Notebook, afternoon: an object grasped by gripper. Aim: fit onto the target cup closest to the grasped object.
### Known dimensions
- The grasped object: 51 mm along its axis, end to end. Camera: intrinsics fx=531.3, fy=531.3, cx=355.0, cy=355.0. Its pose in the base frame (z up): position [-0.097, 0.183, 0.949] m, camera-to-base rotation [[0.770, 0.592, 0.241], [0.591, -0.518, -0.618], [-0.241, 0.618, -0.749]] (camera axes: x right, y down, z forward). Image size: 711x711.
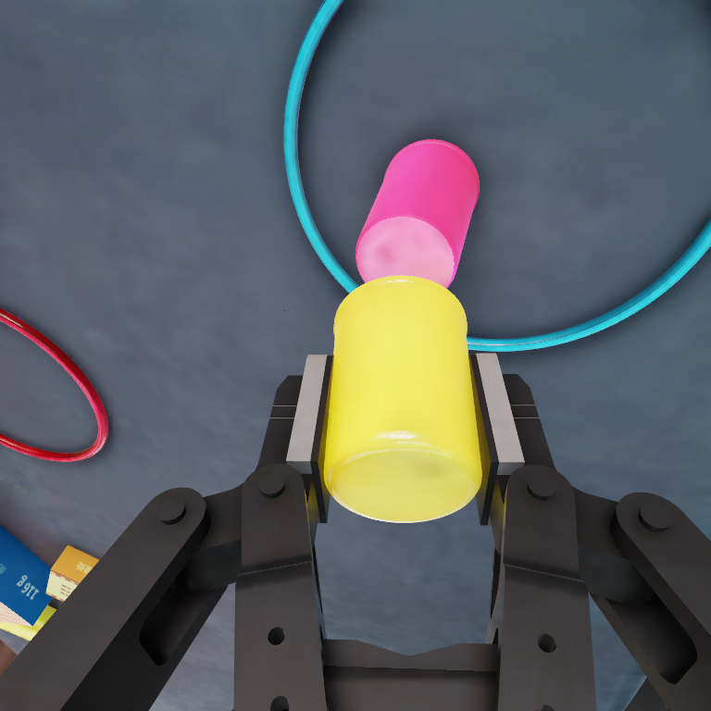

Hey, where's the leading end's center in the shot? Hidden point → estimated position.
(399, 328)
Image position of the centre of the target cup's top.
(403, 264)
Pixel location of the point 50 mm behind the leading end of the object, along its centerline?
(402, 483)
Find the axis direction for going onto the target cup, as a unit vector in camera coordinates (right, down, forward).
[0.24, -0.62, 0.75]
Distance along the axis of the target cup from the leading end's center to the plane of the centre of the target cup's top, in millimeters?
6 mm
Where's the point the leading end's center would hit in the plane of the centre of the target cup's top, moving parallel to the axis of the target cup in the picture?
(403, 315)
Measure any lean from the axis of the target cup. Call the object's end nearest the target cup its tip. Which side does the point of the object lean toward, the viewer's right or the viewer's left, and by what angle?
The viewer's left, 12°
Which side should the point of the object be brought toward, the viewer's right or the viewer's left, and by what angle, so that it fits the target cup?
The viewer's right, 12°
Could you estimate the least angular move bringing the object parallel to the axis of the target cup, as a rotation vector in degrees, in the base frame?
[2, -12, 0]
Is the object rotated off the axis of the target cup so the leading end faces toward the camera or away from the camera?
Toward
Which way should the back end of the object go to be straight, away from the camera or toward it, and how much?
Toward the camera, 3 degrees.
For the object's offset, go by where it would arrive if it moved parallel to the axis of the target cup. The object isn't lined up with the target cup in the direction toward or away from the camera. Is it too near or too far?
Too far
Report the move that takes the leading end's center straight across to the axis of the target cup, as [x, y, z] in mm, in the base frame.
[-11.0, 12.9, 0.0]
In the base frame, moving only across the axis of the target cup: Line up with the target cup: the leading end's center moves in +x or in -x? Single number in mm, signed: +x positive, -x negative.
-11
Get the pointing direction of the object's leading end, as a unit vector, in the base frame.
[-0.21, -0.04, -0.98]
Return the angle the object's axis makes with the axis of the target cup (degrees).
13°
